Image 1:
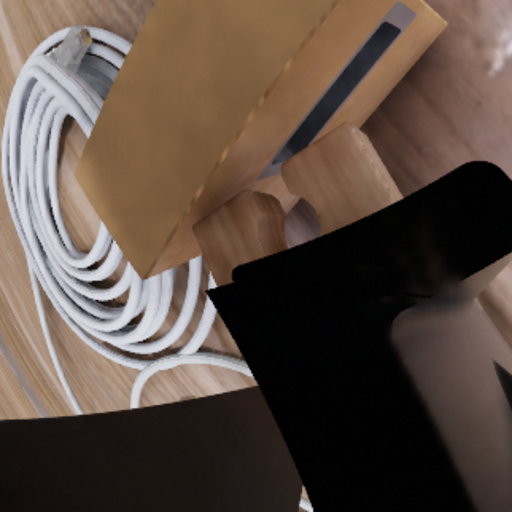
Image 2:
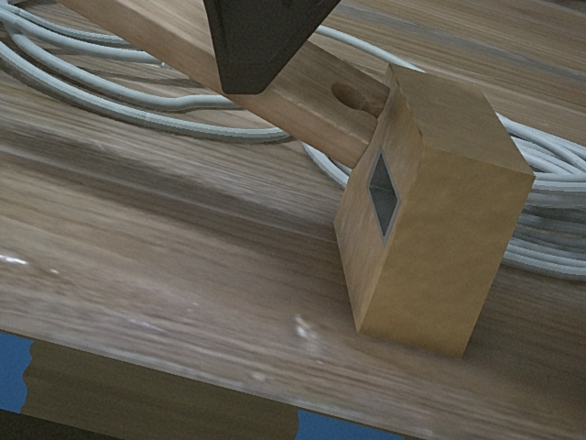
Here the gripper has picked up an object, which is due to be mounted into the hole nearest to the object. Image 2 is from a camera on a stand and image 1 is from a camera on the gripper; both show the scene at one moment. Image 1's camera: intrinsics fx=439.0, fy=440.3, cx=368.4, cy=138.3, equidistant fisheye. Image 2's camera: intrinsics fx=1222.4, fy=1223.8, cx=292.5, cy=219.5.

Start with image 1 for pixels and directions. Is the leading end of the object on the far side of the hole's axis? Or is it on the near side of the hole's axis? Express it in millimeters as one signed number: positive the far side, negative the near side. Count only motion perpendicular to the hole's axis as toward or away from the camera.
-6.5
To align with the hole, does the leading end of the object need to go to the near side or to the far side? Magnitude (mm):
far side, 6.5 mm
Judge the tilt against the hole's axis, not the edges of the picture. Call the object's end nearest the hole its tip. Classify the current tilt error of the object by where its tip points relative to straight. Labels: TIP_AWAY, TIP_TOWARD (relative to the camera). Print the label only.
TIP_AWAY
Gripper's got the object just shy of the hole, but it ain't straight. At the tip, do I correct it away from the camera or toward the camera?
Toward
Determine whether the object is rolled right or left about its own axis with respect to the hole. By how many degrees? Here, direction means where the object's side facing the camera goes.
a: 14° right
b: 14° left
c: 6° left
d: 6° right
a
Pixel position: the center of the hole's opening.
(335, 97)
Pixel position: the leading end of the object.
(275, 179)
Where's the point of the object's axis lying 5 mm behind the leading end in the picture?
(286, 201)
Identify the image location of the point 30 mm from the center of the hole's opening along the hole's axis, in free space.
(436, 196)
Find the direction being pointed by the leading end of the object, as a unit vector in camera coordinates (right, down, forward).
[-0.48, -0.81, 0.32]
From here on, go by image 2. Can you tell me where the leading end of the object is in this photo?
(373, 128)
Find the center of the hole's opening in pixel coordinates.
(382, 193)
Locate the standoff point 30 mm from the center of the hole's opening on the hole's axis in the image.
(289, 168)
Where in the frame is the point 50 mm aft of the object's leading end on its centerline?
(234, 48)
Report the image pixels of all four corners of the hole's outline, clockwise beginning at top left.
(381, 152), (397, 200), (383, 237), (368, 186)
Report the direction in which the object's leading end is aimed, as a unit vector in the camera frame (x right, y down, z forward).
[0.87, 0.49, 0.07]
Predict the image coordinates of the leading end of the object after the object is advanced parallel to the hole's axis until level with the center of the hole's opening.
(390, 133)
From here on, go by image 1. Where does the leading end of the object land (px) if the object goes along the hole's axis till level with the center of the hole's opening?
(256, 158)
